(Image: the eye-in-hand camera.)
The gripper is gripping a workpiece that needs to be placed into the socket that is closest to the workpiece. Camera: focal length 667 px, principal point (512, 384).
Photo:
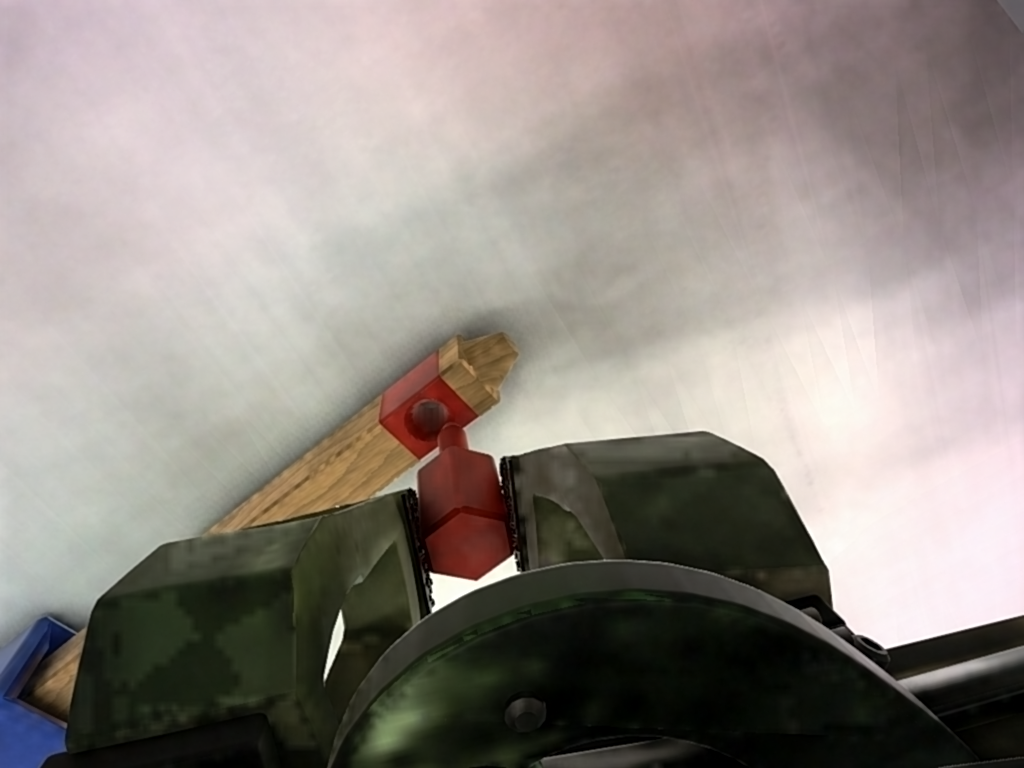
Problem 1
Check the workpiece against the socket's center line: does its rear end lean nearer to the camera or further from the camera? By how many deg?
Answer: 0°
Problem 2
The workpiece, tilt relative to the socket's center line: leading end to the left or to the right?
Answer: Left
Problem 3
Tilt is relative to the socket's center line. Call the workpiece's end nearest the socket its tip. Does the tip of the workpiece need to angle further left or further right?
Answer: Further right
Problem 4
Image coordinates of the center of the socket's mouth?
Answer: (429, 420)
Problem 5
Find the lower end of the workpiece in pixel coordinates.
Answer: (450, 426)
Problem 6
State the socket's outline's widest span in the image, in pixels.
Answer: 46 px
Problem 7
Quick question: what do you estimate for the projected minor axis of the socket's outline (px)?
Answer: 39 px
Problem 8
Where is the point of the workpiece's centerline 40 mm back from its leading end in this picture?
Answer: (466, 534)
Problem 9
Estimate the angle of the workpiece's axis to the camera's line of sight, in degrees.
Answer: 32°
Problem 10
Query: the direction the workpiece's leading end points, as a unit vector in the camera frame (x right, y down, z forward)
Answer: [-0.16, -0.46, 0.87]
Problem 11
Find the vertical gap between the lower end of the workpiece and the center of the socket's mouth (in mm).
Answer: 3 mm
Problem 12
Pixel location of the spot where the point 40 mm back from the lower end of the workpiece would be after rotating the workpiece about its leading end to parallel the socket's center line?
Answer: (453, 533)
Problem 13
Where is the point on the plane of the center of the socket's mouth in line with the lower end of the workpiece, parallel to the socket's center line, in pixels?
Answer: (450, 420)
